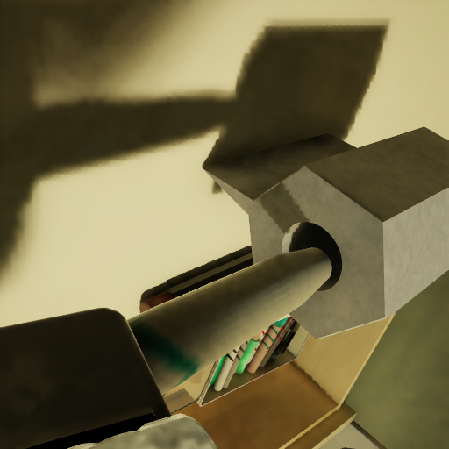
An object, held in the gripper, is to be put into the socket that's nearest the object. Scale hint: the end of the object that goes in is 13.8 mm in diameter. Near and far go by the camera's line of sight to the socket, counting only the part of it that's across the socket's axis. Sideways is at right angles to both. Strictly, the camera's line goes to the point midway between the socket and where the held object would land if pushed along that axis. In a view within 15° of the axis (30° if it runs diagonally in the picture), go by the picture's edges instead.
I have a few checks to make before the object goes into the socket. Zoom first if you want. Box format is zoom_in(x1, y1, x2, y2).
zoom_in(170, 150, 400, 380)
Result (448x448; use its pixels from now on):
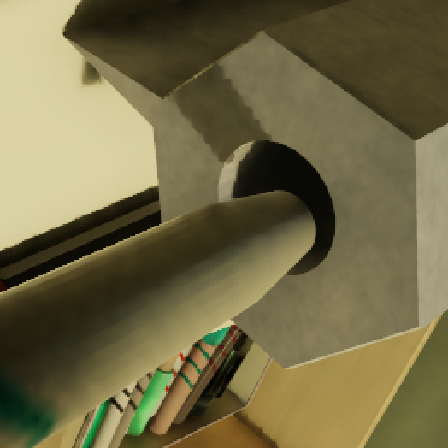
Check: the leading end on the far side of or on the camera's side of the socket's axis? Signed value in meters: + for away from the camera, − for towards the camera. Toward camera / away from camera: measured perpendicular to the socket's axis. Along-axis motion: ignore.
-0.002
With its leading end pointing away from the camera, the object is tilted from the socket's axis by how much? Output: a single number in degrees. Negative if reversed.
-1
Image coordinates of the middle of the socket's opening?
[274, 208]
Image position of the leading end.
[287, 222]
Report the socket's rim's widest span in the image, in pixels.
142 px
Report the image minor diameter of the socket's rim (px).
107 px
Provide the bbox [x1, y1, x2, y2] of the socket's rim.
[218, 140, 335, 274]
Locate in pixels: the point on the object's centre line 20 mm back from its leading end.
[179, 280]
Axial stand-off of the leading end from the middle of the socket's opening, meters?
0.002 m
